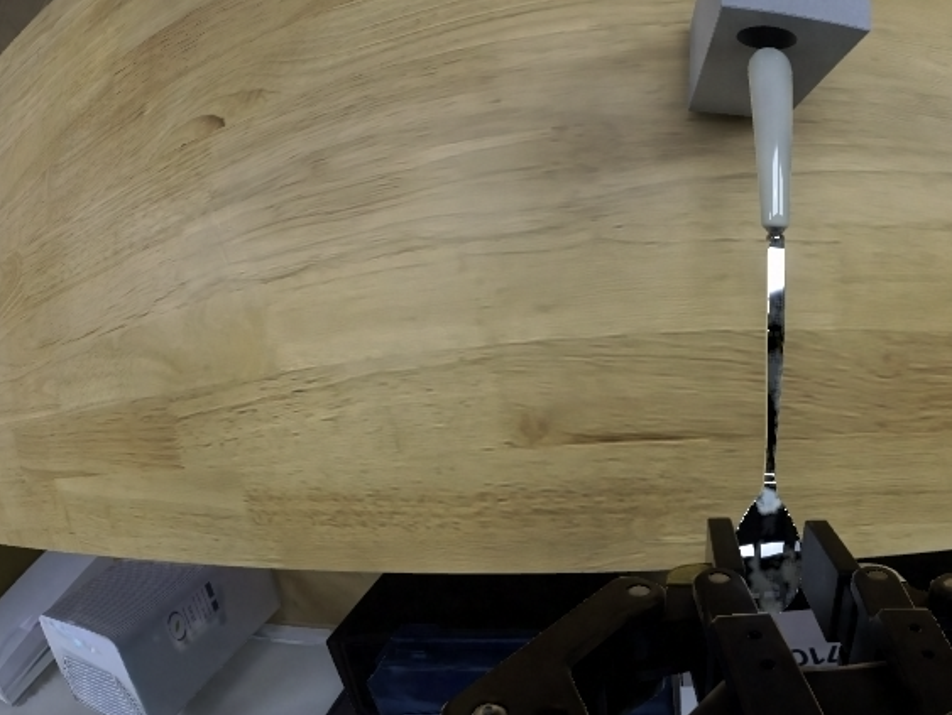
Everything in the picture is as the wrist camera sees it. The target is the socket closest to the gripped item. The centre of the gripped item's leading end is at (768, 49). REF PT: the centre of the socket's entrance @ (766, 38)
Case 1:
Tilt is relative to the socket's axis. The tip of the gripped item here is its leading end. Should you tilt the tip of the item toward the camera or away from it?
toward

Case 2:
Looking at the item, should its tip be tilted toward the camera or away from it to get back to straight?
toward

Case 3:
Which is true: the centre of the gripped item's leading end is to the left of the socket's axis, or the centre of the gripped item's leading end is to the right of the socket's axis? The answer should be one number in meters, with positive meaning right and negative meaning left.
0.0006

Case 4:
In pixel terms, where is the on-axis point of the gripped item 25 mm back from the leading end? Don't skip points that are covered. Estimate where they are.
(772, 117)

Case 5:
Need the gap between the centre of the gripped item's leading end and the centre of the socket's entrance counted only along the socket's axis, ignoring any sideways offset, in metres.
0.0035 m

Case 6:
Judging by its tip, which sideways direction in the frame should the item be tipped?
Right

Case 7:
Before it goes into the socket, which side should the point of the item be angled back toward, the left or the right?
It should be angled back toward the right.

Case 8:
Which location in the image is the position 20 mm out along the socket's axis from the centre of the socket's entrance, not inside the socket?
(766, 93)

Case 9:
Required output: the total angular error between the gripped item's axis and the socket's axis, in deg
6°
